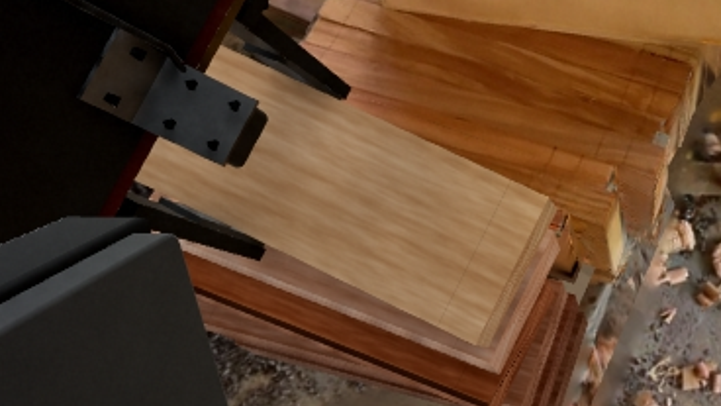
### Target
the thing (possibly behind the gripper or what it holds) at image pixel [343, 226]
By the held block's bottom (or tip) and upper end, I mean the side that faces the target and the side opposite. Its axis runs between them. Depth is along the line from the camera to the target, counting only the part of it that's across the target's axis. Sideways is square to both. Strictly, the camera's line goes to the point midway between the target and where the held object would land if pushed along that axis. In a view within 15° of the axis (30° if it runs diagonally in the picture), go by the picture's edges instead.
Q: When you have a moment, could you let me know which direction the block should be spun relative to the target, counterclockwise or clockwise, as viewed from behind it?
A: Counterclockwise
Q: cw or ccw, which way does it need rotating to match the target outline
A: ccw
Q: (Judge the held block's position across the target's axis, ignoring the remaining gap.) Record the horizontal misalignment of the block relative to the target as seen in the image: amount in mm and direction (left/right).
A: 11.0 mm right
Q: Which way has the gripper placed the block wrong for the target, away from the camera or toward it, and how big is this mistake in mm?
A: Away from the camera, 5.1 mm.
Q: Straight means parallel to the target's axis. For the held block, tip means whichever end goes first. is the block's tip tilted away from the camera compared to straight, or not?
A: yes
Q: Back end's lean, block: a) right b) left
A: b
